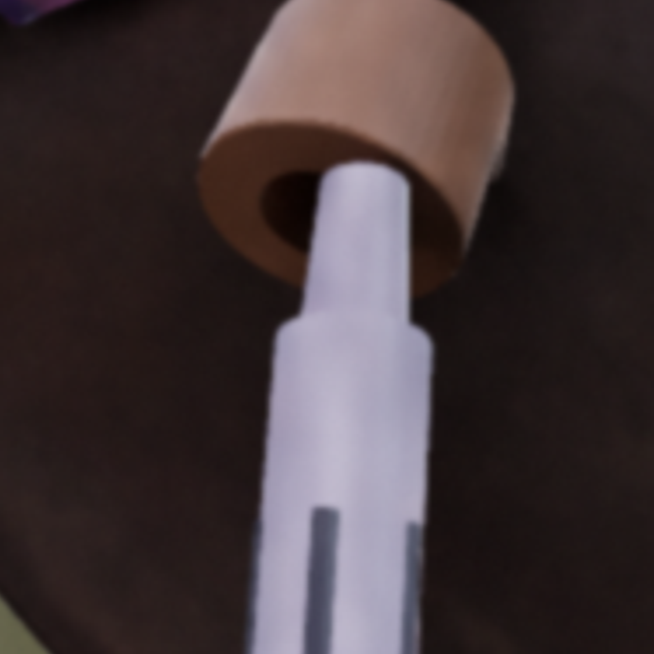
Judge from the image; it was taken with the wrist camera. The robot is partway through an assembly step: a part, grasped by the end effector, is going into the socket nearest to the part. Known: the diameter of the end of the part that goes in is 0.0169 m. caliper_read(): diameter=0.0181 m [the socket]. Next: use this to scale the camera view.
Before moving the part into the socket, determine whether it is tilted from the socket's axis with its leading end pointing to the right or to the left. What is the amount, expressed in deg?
15° left

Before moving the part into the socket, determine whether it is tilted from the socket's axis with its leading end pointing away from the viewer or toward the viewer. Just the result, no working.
toward

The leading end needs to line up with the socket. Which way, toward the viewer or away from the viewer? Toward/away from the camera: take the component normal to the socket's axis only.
away

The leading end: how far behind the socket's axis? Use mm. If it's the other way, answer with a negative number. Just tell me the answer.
-11.7
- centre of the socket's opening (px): (327, 220)
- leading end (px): (364, 185)
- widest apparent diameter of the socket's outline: 145 px
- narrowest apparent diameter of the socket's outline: 84 px
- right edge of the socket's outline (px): (395, 246)
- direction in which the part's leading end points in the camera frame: [0.06, -0.99, 0.15]
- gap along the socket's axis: 1.8 mm
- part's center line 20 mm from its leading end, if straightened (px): (311, 322)
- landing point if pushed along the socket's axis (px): (369, 174)
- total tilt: 16°
